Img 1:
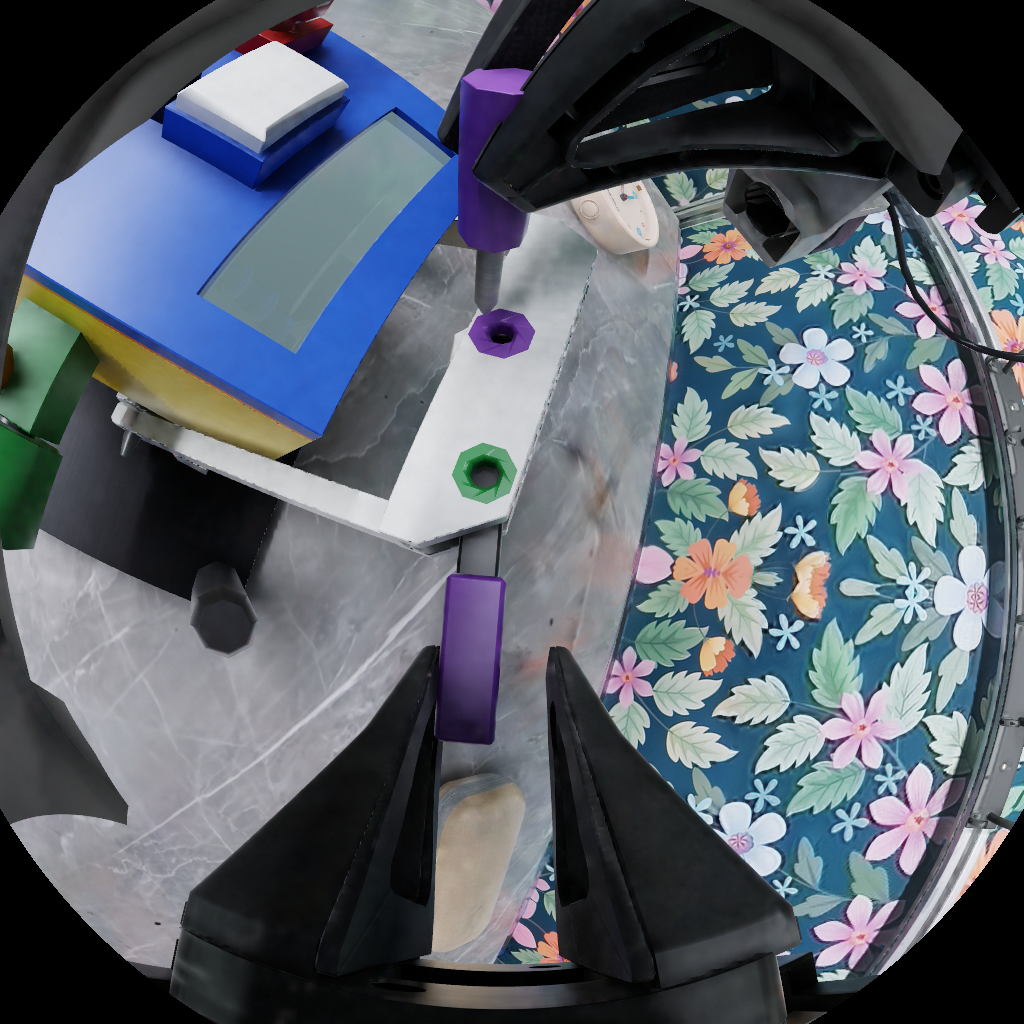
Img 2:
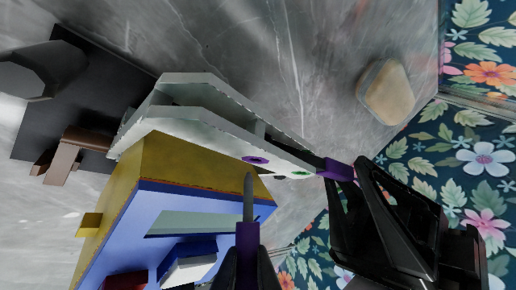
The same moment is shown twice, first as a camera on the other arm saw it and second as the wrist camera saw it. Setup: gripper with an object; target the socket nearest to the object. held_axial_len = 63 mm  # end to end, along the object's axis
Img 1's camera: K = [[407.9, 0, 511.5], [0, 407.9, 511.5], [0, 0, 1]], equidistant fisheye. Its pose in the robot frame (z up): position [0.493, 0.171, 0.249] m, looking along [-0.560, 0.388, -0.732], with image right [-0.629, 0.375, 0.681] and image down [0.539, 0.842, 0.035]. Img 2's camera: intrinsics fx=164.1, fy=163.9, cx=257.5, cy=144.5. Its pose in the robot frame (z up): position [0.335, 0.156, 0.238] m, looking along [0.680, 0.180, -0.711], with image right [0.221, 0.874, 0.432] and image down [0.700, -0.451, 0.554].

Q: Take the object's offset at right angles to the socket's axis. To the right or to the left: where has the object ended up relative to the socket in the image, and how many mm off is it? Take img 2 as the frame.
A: To the left, 3.1 mm

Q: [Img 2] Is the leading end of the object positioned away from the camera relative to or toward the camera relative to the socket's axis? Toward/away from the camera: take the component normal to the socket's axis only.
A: Away

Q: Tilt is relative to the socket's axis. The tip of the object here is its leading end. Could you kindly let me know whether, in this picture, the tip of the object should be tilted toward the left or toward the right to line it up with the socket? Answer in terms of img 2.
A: The tip should be tilted toward the right.

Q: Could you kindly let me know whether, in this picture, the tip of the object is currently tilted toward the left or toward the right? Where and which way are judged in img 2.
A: The tip is tilted toward the left.

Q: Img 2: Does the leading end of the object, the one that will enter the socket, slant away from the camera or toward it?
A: away

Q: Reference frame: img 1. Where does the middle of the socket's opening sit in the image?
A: [501, 332]

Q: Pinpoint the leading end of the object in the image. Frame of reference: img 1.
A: [485, 311]

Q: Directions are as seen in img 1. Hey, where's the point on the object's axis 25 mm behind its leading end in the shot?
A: [491, 242]

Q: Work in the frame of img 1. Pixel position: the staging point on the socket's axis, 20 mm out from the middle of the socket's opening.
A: [502, 279]

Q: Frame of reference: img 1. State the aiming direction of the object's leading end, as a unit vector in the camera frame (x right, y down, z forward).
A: [-0.10, 0.16, 0.98]

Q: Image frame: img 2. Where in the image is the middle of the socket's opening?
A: [255, 160]

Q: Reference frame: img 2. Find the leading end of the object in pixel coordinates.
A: [248, 172]

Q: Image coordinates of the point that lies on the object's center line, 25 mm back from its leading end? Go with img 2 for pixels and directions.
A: [248, 215]

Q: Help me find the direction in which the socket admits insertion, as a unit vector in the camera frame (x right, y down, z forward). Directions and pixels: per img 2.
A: [0.11, -0.93, 0.35]

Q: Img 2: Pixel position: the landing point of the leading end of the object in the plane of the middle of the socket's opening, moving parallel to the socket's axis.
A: [250, 161]

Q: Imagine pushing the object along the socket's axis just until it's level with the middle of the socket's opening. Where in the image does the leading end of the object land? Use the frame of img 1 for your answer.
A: [486, 328]

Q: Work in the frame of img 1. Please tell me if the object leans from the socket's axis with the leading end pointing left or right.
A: Left

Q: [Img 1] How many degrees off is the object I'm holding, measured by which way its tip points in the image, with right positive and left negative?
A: -4°

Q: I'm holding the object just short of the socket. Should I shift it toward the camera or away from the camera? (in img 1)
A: I should shift it toward the camera.

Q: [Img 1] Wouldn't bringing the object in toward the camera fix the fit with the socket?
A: Yes
